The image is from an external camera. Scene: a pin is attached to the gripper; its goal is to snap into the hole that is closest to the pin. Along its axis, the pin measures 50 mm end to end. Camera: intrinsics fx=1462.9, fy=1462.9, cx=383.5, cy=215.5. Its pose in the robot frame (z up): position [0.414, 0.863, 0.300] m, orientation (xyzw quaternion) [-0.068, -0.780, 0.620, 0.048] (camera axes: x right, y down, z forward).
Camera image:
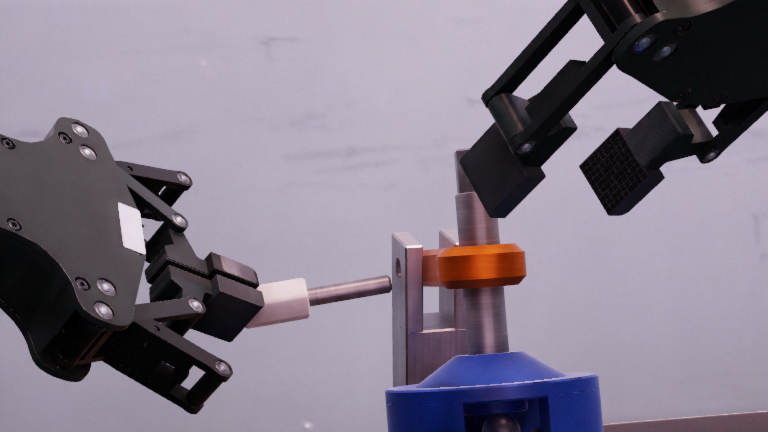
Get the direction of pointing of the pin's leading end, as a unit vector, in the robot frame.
[-0.99, 0.01, 0.12]

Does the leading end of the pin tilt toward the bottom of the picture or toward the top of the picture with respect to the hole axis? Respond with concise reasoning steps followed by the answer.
Leading end at (390, 283)
30 mm back along its center line: (301, 298)
If it were straight, that would be at (301, 289)
The difference has a component of 9.2 px toward the bottom of the picture
At about 3.05 px/mm, that's 9.2 / 3.05 = 3.0 mm
Its back end leans asin(3.0 / 30) = 6° that way, so its leading end points toward the top of the picture
Answer: Up

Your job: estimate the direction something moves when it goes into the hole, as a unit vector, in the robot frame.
[-1.00, -0.06, 0.00]

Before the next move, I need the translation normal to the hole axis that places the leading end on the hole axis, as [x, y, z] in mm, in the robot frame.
[0.0, 0.0, 4.7]

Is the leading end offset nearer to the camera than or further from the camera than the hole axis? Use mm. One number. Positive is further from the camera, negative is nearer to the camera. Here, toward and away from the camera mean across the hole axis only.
1.3

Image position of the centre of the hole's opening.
(398, 268)

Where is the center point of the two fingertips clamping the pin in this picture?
(250, 308)

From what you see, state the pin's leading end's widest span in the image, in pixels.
18

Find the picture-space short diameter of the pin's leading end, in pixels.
2

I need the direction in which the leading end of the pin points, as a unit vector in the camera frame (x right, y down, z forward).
[0.98, -0.16, 0.12]
